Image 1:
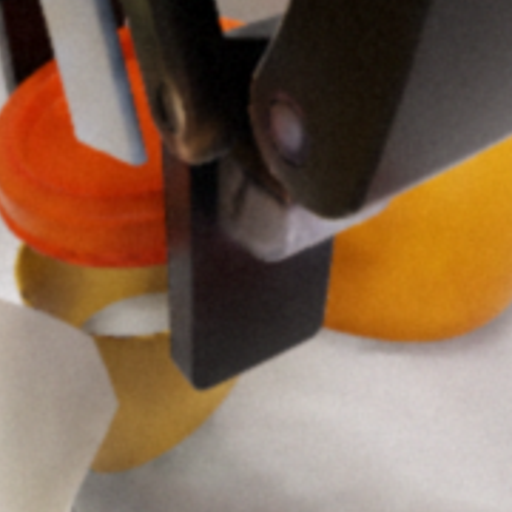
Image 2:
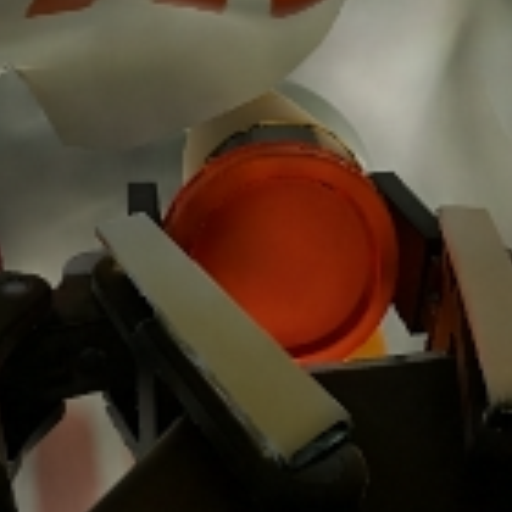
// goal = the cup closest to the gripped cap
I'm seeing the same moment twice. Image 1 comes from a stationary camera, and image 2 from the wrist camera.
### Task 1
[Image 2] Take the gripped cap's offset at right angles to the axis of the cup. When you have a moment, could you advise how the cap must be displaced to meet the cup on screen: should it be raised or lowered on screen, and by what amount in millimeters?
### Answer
Raised, 2.6 mm
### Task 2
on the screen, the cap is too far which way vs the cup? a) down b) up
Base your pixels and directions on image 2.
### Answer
a
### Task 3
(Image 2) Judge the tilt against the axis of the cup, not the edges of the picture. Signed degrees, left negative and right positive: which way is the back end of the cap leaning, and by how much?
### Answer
-2°
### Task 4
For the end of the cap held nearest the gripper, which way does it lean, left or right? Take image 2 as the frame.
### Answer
left
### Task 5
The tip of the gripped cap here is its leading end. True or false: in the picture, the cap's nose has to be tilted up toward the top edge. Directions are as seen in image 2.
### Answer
True
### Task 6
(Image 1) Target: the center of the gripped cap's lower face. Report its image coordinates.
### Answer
[155, 143]
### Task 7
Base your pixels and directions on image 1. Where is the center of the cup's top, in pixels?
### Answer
[140, 244]
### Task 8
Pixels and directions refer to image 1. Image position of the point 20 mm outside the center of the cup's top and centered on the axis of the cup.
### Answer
[124, 144]
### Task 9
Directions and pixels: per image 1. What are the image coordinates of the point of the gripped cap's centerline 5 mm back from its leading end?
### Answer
[148, 116]
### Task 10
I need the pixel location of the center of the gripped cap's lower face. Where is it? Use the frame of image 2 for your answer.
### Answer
[277, 261]
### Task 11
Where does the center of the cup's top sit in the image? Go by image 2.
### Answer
[280, 210]
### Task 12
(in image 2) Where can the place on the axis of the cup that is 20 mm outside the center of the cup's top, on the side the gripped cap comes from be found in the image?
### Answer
[304, 244]
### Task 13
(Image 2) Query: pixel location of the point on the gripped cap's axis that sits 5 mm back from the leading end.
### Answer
[283, 268]
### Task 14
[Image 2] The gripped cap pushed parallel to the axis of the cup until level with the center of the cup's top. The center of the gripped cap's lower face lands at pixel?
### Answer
[253, 221]
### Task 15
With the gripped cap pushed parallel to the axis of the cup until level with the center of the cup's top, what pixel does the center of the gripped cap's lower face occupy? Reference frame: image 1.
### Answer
[172, 258]
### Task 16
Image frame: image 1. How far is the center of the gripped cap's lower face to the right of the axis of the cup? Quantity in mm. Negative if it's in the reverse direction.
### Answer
4.9
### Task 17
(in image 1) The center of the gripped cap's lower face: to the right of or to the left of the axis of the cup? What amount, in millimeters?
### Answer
4.9 mm right
